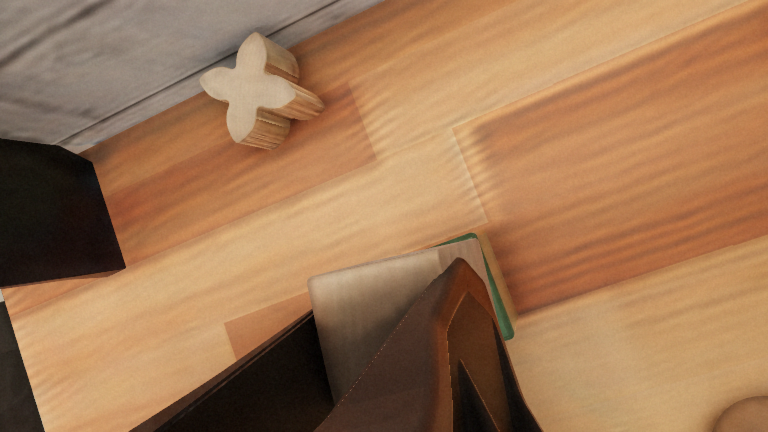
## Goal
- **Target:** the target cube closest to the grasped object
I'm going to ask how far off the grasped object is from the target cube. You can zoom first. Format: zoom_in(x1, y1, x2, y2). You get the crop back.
zoom_in(320, 120, 610, 410)
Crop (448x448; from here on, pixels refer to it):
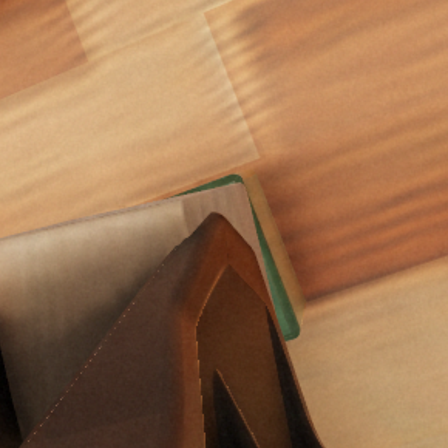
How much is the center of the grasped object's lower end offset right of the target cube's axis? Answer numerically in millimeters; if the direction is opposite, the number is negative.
-0.2
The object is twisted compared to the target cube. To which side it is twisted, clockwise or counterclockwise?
Clockwise
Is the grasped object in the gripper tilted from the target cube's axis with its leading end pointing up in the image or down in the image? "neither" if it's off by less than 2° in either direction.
neither
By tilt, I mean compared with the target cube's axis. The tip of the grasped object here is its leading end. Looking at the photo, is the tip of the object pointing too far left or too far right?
It's pointing too far right.
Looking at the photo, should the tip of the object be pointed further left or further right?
It should be pointed further left.
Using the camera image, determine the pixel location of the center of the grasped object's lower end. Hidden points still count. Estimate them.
[176, 292]
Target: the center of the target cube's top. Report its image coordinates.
[191, 281]
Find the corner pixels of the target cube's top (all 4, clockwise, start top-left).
[86, 227], [238, 170], [303, 338], [146, 388]
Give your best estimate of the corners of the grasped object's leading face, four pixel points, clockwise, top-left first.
[73, 219], [245, 181], [291, 373], [113, 395]
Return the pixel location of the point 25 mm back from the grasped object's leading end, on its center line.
[112, 329]
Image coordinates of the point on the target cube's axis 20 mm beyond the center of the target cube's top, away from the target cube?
[170, 303]
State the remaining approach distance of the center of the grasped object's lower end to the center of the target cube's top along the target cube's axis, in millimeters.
Can't tell exactly from nearly end-on: probably 0 to 17 mm. A look from the side would settle it.
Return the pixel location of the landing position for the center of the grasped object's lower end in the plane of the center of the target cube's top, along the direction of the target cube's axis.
[190, 279]
